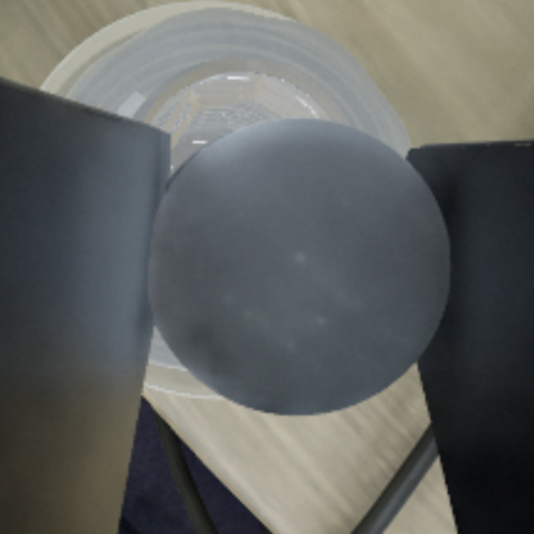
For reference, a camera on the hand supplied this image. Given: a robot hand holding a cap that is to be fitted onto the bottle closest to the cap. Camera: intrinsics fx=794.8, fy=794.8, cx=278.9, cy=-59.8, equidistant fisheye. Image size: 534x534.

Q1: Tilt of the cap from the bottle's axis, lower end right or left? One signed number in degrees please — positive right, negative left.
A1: 0.5
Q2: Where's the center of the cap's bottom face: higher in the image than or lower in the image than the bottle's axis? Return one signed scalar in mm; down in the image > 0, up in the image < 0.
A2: 10.3
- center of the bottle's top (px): (247, 168)
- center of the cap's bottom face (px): (288, 263)
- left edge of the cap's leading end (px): (141, 260)
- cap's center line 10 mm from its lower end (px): (300, 267)
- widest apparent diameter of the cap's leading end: 288 px
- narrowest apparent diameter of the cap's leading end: 280 px
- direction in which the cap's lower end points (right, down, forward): [-0.09, 0.36, 0.93]
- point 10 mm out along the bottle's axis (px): (253, 159)
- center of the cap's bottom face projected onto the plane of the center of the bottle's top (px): (280, 261)
